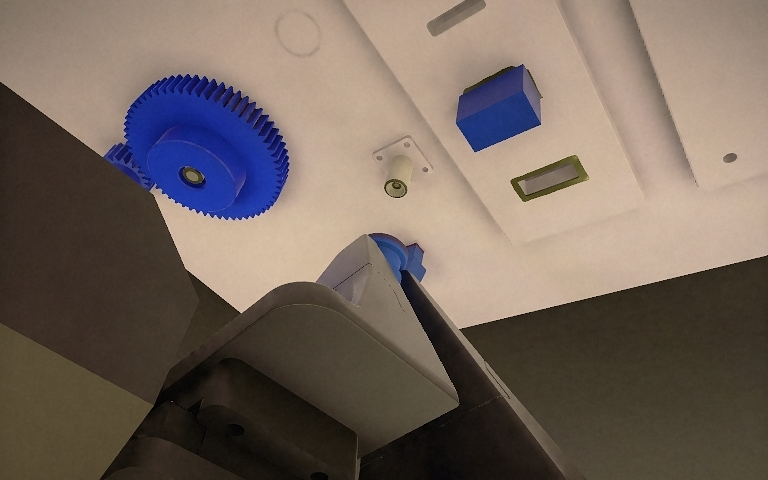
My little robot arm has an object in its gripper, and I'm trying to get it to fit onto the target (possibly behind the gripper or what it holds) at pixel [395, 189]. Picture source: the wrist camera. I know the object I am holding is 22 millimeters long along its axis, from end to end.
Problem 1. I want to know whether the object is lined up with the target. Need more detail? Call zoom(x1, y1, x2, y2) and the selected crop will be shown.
zoom(280, 100, 470, 290)
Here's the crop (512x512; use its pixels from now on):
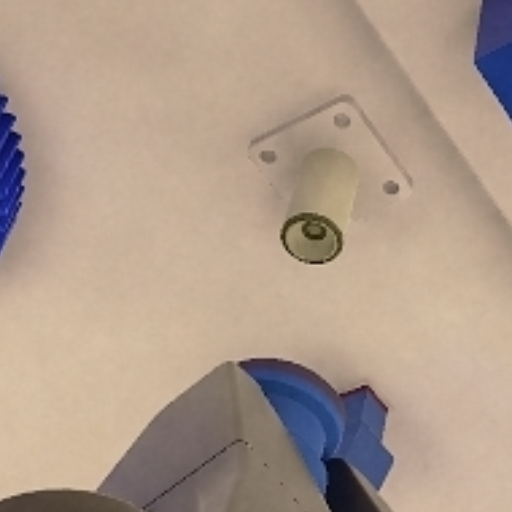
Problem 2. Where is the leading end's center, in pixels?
(279, 402)
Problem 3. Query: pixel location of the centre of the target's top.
(311, 241)
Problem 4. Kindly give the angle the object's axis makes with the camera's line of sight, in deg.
48 degrees
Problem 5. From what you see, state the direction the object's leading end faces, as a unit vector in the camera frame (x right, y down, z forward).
[0.19, -0.70, 0.68]
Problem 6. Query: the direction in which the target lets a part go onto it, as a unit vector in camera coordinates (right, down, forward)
[0.18, -0.71, 0.69]
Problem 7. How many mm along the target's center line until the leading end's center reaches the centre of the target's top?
39 mm
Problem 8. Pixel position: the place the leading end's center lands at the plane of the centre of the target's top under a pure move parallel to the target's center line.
(335, 177)
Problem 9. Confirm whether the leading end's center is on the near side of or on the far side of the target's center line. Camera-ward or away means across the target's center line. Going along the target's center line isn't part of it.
Near side
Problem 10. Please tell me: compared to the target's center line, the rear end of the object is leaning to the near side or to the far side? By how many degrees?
0 degrees
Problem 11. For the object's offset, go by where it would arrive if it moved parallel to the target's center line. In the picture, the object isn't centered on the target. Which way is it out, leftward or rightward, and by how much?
Rightward, 1 mm
